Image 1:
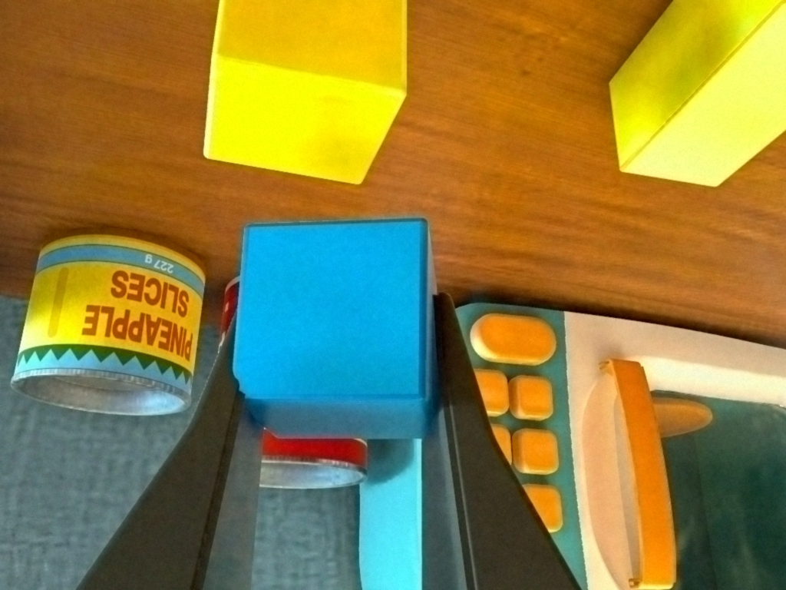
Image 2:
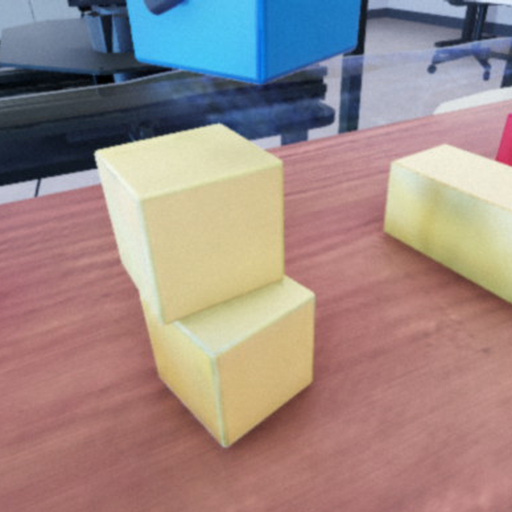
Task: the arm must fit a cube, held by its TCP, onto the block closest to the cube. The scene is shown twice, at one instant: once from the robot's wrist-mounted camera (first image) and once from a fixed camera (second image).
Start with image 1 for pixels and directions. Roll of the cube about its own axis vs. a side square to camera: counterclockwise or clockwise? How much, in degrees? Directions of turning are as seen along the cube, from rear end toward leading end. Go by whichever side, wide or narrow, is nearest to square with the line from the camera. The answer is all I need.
counterclockwise, 10 degrees
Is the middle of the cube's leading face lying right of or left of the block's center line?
right
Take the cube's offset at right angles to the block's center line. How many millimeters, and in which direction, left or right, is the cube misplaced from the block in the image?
10.1 mm, right
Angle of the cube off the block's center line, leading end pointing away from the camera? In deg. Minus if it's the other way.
-2
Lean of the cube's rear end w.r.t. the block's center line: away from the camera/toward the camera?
away
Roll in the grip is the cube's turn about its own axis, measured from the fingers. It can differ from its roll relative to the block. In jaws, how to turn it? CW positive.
+10°
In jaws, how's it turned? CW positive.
-10°
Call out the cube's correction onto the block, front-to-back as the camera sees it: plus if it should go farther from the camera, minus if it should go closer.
-9.8 mm
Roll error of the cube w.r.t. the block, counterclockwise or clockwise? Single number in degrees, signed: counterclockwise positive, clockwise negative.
22
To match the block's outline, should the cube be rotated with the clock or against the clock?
with
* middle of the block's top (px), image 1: (297, 130)
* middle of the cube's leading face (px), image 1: (348, 255)
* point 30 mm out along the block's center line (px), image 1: (284, 290)
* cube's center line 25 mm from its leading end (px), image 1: (341, 395)
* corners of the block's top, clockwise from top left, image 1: (210, 55), (408, 94), (364, 187), (201, 161)
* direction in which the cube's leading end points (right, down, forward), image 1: [0.02, -0.93, 0.37]
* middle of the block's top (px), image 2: (185, 154)
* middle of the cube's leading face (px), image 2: (248, 55)
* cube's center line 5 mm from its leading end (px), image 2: (247, 25)
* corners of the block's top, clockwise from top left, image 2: (91, 149), (220, 121), (287, 159), (135, 200)
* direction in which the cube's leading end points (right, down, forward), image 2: [0.01, 0.81, 0.59]
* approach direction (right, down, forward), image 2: [0.03, 0.82, 0.57]
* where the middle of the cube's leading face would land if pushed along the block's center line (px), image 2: (253, 153)
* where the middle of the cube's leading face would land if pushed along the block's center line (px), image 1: (352, 166)
